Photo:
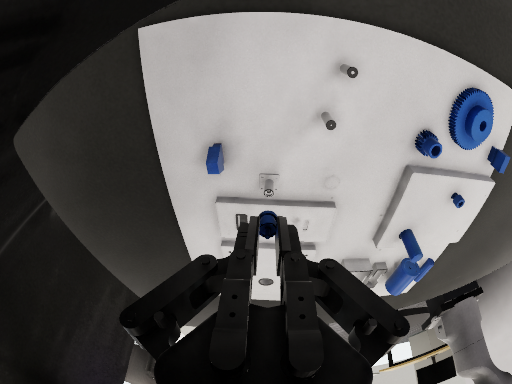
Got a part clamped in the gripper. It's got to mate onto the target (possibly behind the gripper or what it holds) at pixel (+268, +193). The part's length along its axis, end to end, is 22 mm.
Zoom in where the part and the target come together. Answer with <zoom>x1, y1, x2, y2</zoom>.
<zoom>220, 170, 320, 270</zoom>
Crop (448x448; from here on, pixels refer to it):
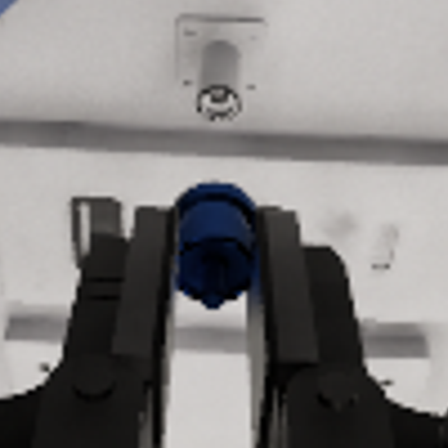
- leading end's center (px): (213, 215)
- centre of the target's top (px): (218, 105)
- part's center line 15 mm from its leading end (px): (212, 271)
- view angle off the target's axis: 38°
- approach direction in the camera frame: [0.07, -0.61, 0.79]
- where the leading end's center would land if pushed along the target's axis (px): (218, 105)
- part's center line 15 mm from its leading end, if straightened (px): (210, 283)
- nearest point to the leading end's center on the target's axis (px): (213, 215)
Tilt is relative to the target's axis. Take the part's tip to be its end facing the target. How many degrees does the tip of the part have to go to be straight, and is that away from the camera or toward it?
10°, toward the camera
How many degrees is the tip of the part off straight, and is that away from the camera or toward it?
10°, away from the camera
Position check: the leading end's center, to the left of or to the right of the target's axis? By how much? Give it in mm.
0 mm
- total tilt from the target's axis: 10°
